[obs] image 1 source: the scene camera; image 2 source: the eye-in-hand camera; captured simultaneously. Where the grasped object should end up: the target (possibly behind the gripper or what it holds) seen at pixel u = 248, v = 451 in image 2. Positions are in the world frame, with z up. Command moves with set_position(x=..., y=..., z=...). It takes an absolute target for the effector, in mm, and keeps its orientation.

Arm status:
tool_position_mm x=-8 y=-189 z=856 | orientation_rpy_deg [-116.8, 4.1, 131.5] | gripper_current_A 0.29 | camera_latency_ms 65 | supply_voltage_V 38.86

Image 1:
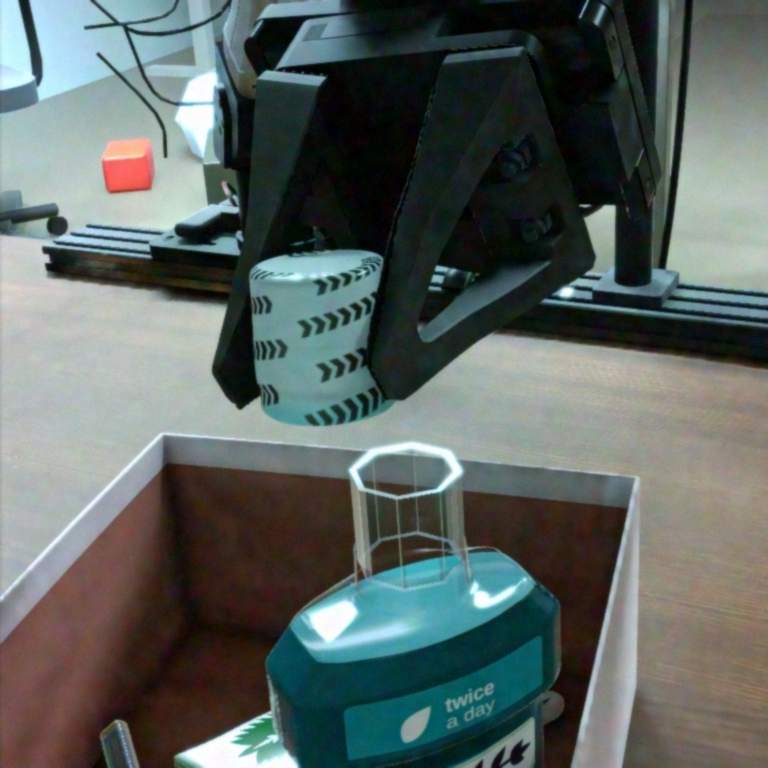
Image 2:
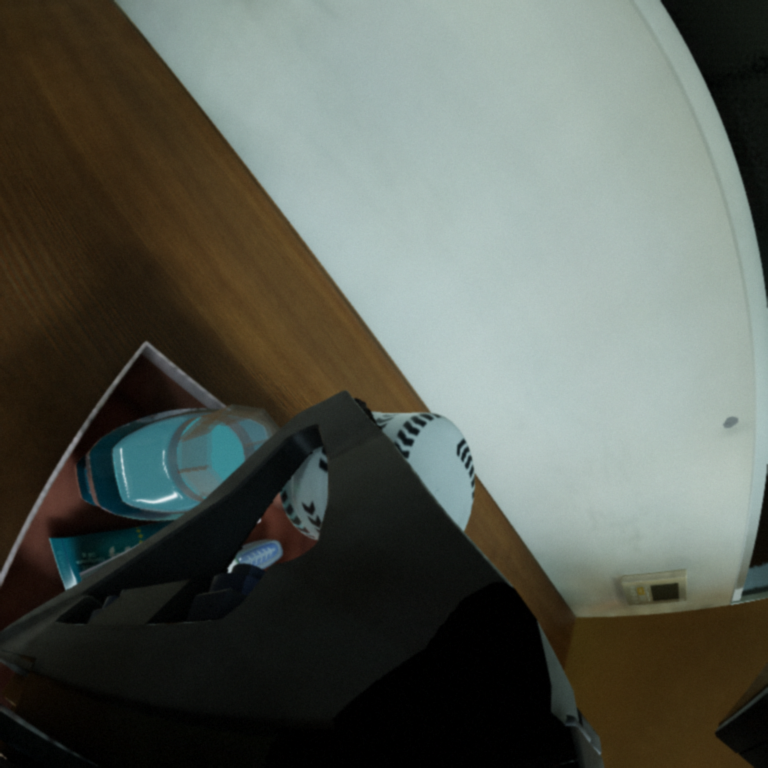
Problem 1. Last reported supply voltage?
38.86 V
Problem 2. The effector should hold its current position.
set_position(x=-8, y=-189, z=856)
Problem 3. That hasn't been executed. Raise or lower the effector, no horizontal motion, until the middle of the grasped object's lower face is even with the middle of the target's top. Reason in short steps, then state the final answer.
Now at x=-8 y=-189 z=856
Move by x=0 y=0 z=-16
x: -8 + 0 = -8
y: -189 + 0 = -189
z: 856 - 16 = 840
Answer: set_position(x=-8, y=-189, z=840)
